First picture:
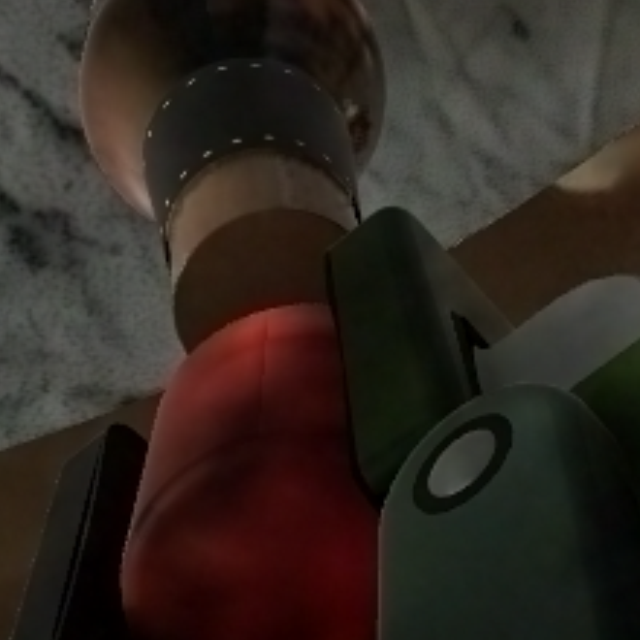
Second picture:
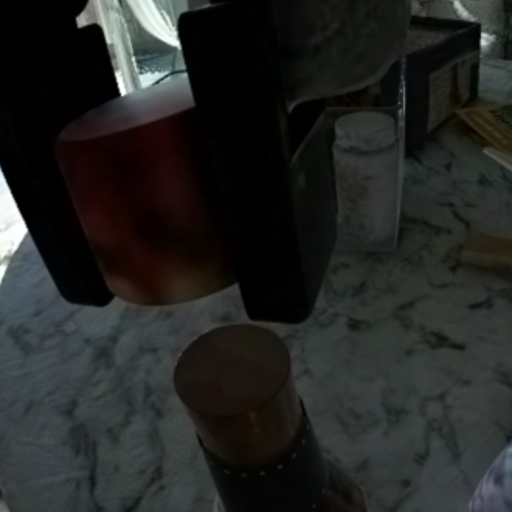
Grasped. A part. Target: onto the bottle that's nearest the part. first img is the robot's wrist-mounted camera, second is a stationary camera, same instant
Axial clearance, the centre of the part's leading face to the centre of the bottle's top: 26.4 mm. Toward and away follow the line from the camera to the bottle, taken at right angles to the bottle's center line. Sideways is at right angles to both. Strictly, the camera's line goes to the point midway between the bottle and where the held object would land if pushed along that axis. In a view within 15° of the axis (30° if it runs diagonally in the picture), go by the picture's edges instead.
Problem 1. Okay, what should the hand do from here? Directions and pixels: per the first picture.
Tilt the part's back end 5° right, pivoting on its leading end. Then slide it straight on.
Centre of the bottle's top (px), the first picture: (277, 306)
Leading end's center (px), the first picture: (311, 444)
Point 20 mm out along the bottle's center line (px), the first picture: (297, 405)
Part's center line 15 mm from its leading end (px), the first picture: (317, 559)
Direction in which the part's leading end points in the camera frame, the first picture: [-0.01, -0.41, 0.91]
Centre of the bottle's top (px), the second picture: (230, 366)
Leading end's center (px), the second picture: (192, 245)
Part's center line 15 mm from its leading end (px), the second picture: (158, 144)
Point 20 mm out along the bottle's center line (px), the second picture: (201, 279)
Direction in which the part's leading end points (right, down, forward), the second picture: [0.17, 0.81, 0.56]
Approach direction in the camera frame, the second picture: [0.11, 0.78, 0.61]
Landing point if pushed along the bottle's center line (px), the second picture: (232, 367)
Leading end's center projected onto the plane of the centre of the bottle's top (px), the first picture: (282, 305)
